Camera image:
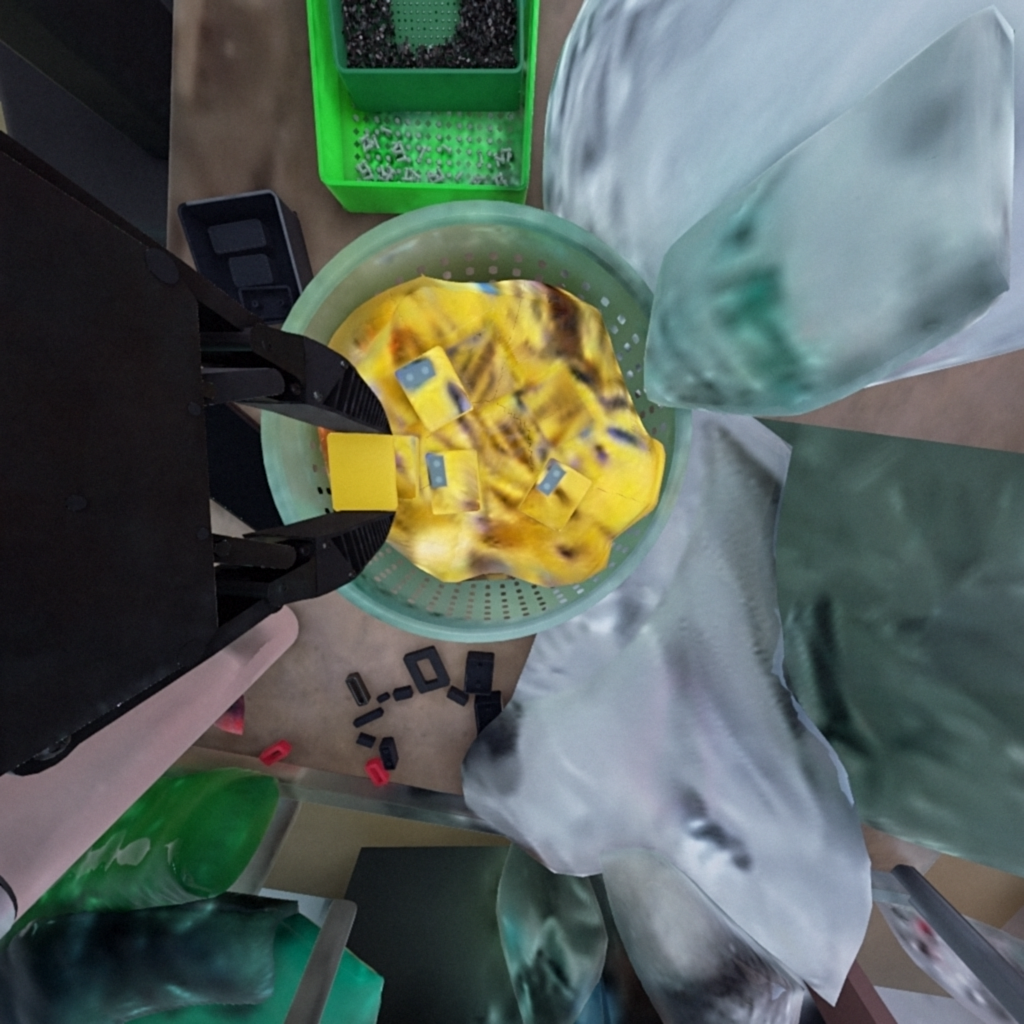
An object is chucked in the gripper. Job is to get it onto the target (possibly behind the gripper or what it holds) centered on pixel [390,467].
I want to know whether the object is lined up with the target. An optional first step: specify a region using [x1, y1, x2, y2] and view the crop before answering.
[310, 380, 440, 510]
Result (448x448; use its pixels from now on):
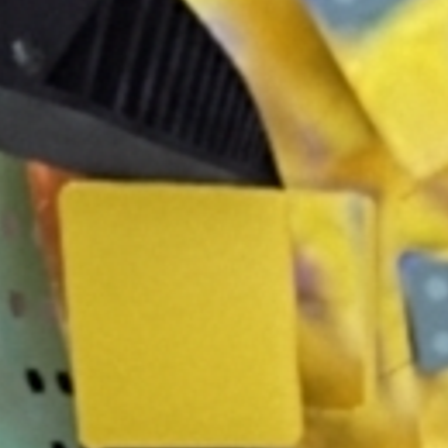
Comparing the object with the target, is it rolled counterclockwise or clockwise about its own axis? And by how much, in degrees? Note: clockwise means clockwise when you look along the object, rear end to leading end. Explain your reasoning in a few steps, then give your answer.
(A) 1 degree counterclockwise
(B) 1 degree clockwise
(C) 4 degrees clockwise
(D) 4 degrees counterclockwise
Across its leading end, its midline runs from (182, 187) to (201, 444)
Matched to the target, that would run from (192, 188) to (192, 444)
So it's rolled about 4° counterclockwise
So: D
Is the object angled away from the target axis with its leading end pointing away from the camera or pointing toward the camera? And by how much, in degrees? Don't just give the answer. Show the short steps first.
If it were straight, the object would be seen about 24° from end-on
It's seen about 16° from end-on
Its rear end leans 24 - 16 = 8° toward the camera, so its leading end points away from the camera
So: away, 8 degrees
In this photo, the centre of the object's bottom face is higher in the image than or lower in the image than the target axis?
higher
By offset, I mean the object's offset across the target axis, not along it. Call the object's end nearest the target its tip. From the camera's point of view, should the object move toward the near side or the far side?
Toward the near side.
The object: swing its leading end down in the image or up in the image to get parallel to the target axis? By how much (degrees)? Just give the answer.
up, 4 degrees
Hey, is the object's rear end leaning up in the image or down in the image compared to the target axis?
up
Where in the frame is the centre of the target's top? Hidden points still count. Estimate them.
(278, 302)
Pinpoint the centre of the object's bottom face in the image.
(192, 318)
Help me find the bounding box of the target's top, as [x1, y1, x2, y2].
[184, 183, 366, 415]
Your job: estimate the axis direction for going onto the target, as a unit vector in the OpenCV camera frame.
[-0.02, -0.25, 0.97]
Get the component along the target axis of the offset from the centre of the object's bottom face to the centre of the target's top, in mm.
28.3 mm
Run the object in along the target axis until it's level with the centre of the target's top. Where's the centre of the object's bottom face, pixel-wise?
(257, 298)
